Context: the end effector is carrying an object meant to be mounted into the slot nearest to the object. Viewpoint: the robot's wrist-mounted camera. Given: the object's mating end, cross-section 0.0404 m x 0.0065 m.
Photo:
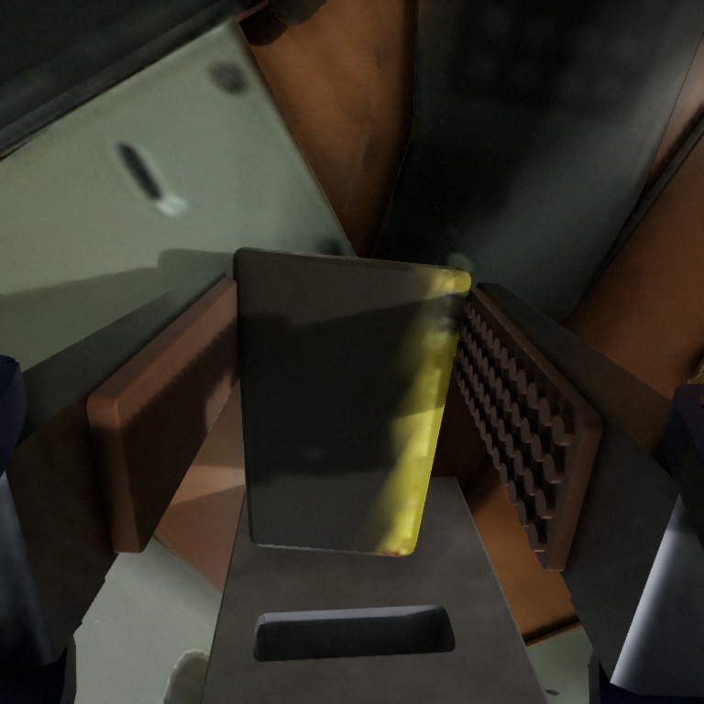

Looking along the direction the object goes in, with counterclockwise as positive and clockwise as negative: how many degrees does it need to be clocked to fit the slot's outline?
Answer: 4°
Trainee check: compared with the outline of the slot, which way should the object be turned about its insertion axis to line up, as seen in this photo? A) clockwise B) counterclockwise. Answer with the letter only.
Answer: B
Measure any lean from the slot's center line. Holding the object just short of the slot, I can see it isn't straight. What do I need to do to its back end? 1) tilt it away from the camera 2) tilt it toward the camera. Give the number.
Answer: 2
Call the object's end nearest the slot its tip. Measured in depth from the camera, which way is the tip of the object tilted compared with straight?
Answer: Toward the camera
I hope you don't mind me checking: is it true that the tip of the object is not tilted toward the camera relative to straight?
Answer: No
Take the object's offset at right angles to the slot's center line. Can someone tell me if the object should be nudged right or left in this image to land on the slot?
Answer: It should be nudged right.
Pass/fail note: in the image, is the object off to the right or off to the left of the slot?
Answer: Off to the left
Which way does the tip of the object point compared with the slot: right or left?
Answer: Left
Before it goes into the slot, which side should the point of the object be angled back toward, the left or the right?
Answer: It should be angled back toward the right.
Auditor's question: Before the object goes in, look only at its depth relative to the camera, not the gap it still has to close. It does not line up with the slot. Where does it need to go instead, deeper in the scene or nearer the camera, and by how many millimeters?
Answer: Nearer the camera, 8.0 mm
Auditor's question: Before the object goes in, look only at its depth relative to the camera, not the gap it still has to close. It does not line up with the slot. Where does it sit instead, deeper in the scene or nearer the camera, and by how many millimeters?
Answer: Deeper in the scene, 8.0 mm
